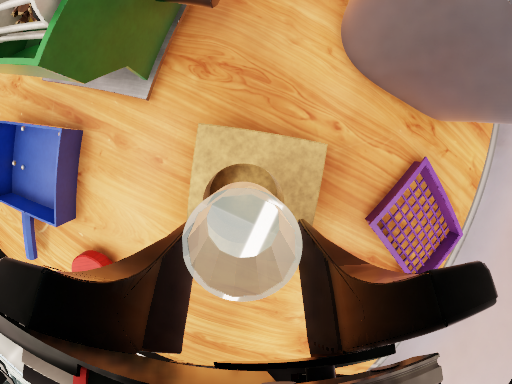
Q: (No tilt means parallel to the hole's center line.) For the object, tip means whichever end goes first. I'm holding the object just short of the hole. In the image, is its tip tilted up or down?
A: Down
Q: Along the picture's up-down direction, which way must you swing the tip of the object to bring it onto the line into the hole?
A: Upward
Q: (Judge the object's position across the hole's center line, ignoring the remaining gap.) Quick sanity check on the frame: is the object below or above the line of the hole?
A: Below
